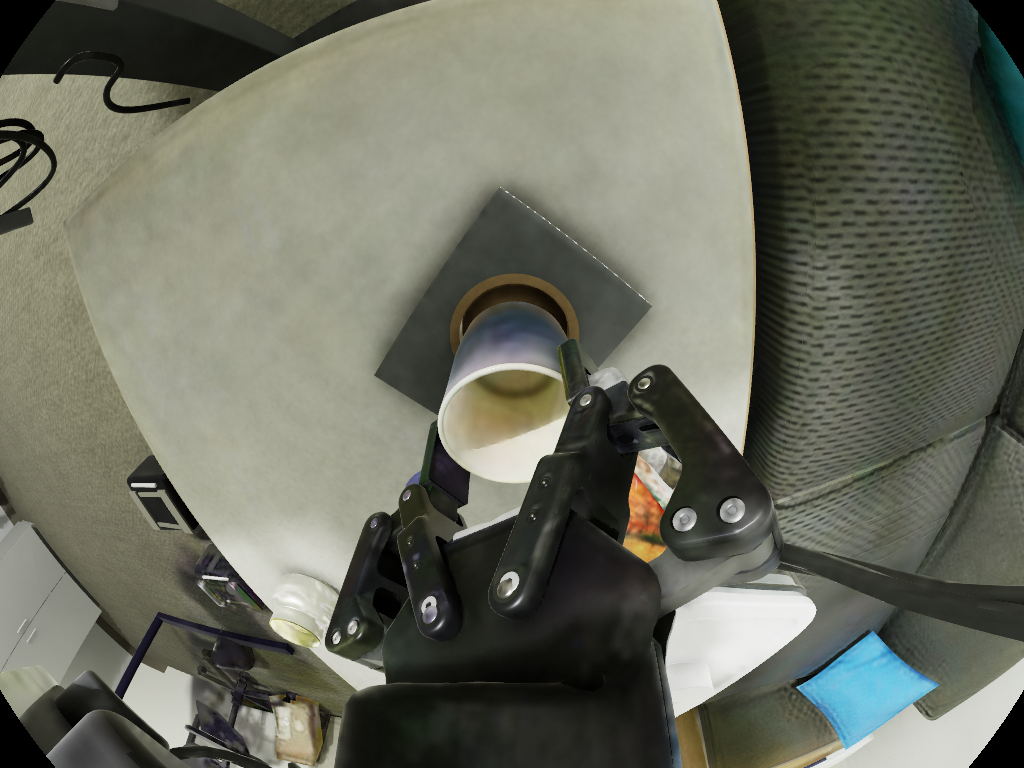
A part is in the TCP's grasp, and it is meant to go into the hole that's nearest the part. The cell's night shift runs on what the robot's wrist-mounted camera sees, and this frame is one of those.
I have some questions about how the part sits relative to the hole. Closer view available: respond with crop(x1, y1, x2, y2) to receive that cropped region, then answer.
crop(360, 220, 640, 500)
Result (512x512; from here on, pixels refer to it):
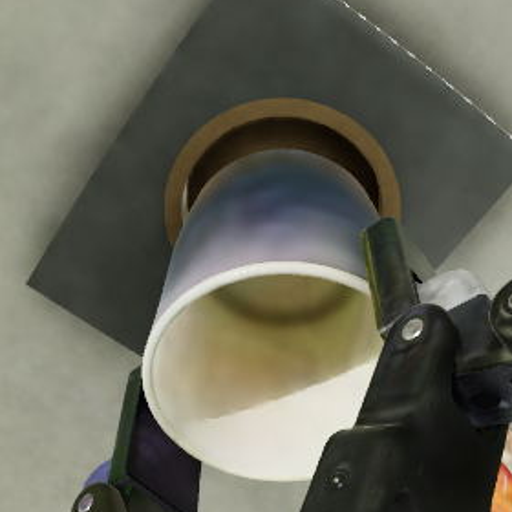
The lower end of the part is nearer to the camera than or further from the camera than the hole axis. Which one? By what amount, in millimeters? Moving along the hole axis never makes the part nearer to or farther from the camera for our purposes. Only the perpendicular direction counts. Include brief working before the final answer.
Leading end at (283, 233), hole at (282, 214)
Gap along the axis ≈ 14.4 mm
Pushed straight in, it lands at (283, 216)
Its miss has a component of 1.0 px further from the camera
Scale that way ≈ 3.07 px/mm
Offset = 1.0 / 3.07 = 0.3 mm
Answer: 0.3 mm further
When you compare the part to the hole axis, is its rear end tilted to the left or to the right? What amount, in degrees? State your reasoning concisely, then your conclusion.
Leading end at (283, 233)
50 mm back along its center line: (284, 340)
If it were straight, that would be at (280, 316)
The difference has a component of 4.0 px to the right
At about 4.37 px/mm, that's 4.0 / 4.37 = 0.9 mm
Its rear end leans asin(0.9 / 50) = 1° that way, so its leading end points to the left
Answer: 1° right
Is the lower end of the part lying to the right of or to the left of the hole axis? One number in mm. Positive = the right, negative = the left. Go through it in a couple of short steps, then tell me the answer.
Leading end at (283, 233), hole at (282, 214)
Gap along the axis ≈ 14.4 mm
Pushed straight in, it lands at (283, 216)
Its miss has a component of 1.2 px to the right
Scale that way ≈ 3.29 px/mm
Offset = 1.2 / 3.29 = 0.4 mm
Answer: 0.4
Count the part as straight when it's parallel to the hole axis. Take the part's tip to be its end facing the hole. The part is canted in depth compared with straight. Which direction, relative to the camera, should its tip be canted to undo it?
Away from the camera
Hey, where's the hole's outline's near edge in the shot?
(285, 116)
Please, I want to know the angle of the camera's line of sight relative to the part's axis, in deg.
30
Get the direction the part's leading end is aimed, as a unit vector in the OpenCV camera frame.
[0.00, -0.57, 0.82]
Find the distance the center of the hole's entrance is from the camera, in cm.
22.9 cm
